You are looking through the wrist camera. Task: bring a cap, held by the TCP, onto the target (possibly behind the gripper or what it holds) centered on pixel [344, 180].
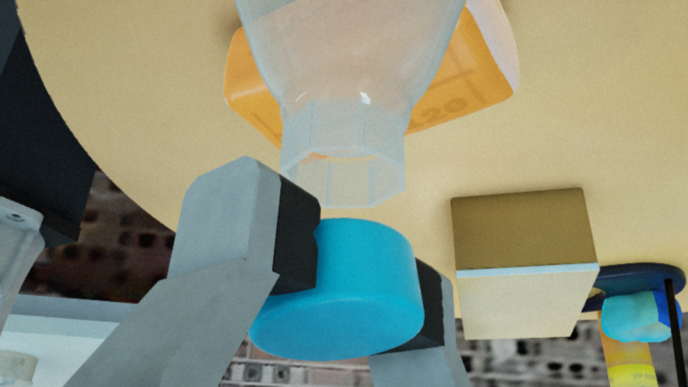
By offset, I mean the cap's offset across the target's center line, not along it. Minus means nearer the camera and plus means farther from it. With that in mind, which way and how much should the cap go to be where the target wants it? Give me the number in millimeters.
-4 mm
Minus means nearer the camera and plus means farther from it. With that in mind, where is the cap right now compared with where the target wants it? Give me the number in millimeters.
+4 mm
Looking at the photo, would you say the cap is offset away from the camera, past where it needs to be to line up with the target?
Yes
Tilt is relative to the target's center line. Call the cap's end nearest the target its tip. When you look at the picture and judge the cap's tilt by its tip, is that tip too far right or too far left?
The tip is too far left.
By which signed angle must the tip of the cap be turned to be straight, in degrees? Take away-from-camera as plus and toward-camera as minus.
-5°
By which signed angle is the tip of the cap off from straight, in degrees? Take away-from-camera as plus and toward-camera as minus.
+5°
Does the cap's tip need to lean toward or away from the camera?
It needs to lean toward the camera.
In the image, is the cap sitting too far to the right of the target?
No
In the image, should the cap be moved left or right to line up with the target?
Right
